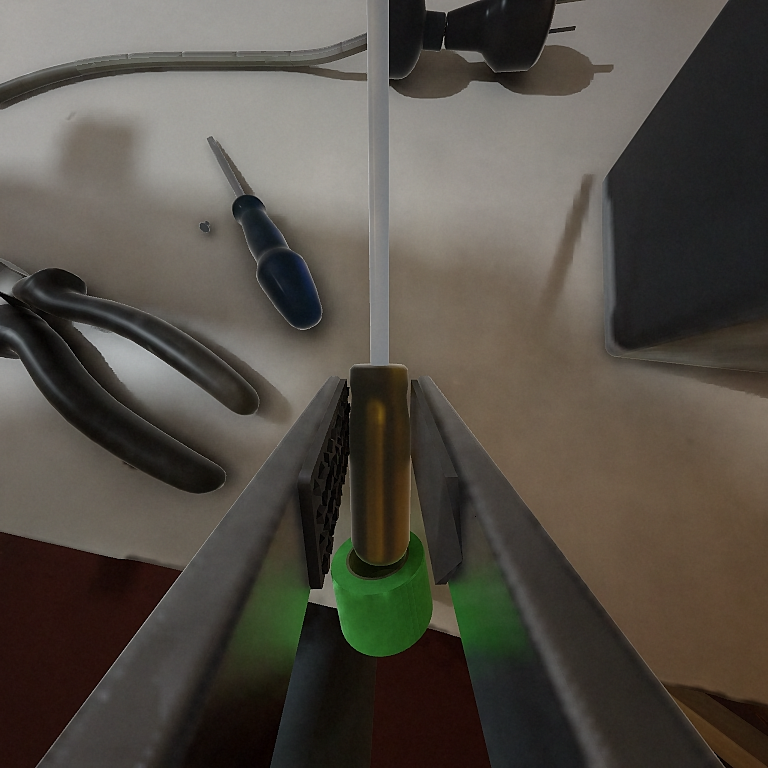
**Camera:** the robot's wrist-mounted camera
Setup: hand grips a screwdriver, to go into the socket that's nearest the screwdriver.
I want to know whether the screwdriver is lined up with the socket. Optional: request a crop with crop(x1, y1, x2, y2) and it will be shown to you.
crop(260, 370, 540, 650)
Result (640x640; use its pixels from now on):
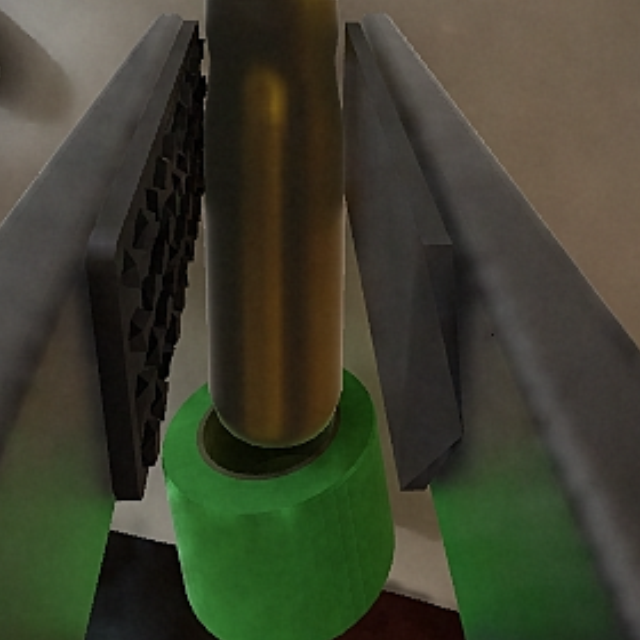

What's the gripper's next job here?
Swing the screwdriver's back end 8.1° left and 5.2° away from the camera, pivoting on its leading end. Move the screwdriver 1 mm left and 2 mm away from the camera. Then push it straight in.
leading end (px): (275,410)
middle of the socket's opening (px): (268,421)
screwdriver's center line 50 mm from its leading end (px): (272,94)
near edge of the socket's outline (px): (276,473)
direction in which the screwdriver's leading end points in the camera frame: [0.01, 0.99, 0.16]
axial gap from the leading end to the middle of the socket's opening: 3 mm
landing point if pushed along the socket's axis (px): (278,429)
